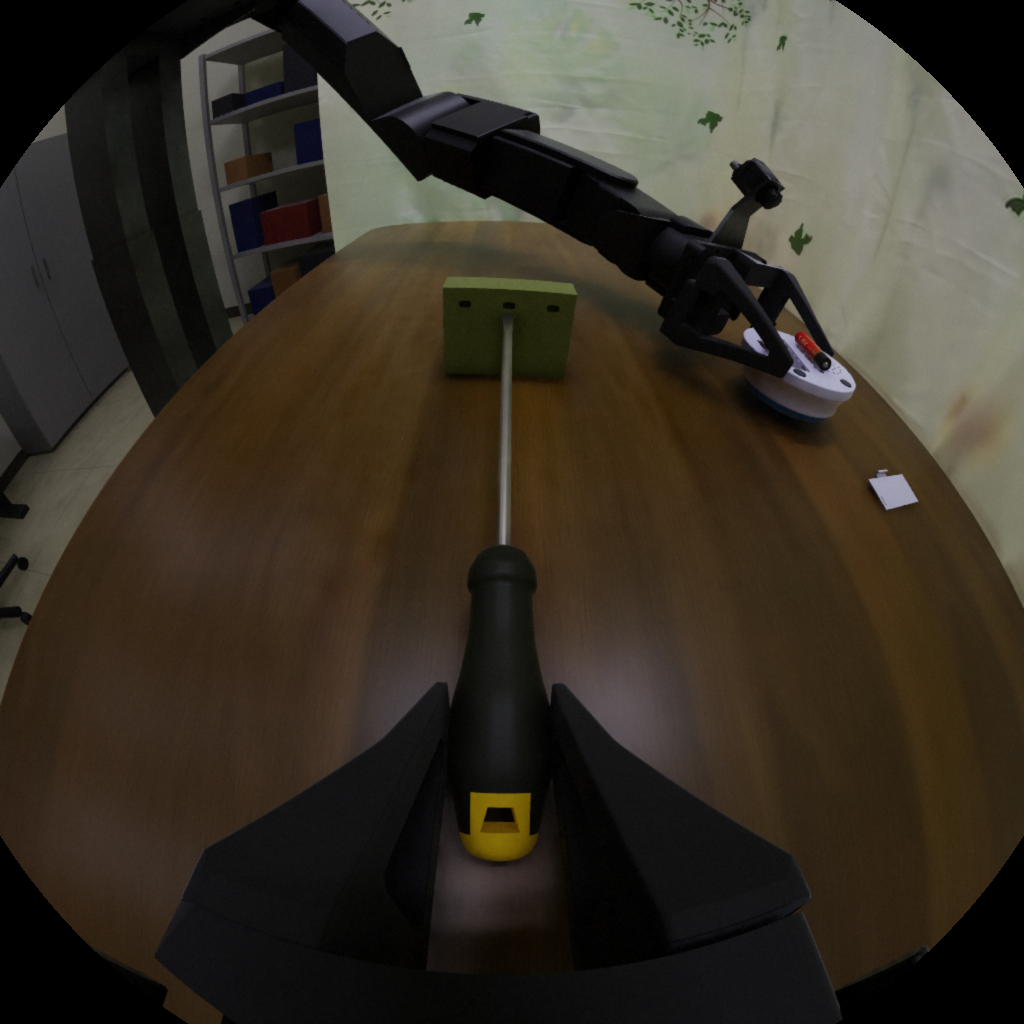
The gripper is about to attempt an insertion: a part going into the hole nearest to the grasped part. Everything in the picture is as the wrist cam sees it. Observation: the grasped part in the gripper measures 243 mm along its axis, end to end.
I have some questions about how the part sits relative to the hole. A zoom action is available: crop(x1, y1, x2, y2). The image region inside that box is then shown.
crop(460, 270, 560, 370)
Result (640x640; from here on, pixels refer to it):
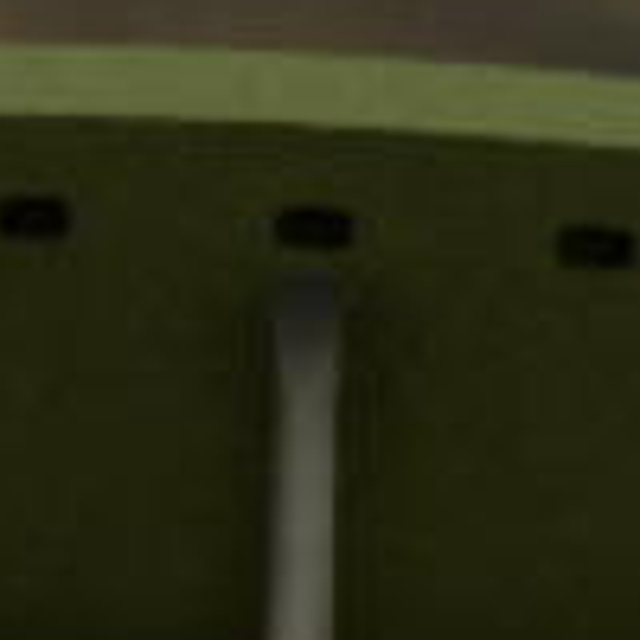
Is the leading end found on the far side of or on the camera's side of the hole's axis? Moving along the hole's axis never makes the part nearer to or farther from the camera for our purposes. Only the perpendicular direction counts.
far side
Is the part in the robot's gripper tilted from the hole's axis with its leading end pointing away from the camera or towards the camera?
towards
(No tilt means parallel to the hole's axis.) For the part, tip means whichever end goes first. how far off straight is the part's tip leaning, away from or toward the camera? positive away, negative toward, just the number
-7°
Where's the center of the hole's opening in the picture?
[314, 228]
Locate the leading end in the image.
[308, 279]
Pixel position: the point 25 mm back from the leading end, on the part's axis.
[304, 421]
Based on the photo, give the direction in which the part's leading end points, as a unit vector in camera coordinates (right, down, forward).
[0.01, -0.82, 0.57]
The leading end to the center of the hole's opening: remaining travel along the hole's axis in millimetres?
1 mm
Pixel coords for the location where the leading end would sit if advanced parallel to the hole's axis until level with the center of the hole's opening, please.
[308, 275]
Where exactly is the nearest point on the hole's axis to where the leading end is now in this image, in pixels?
[314, 231]
